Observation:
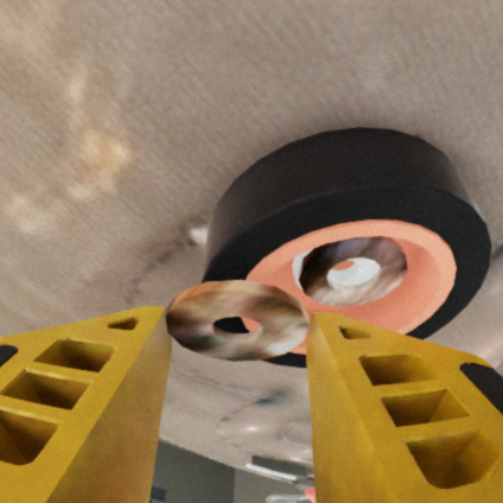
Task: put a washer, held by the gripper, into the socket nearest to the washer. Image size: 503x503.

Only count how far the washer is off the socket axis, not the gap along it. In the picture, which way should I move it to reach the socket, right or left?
right

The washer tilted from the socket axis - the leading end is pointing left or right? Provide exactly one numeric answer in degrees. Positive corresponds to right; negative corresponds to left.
0

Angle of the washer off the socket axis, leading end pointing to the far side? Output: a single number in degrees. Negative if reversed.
-1

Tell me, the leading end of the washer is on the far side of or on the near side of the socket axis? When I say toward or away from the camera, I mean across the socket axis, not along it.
Near side

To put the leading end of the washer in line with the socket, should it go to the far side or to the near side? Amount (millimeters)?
Far side, 6.8 mm
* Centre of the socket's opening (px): [348, 302]
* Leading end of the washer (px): [237, 321]
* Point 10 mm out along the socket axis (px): [353, 338]
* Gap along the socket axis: 7.8 mm
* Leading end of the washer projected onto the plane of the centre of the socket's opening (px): [238, 292]
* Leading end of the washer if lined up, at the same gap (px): [352, 329]
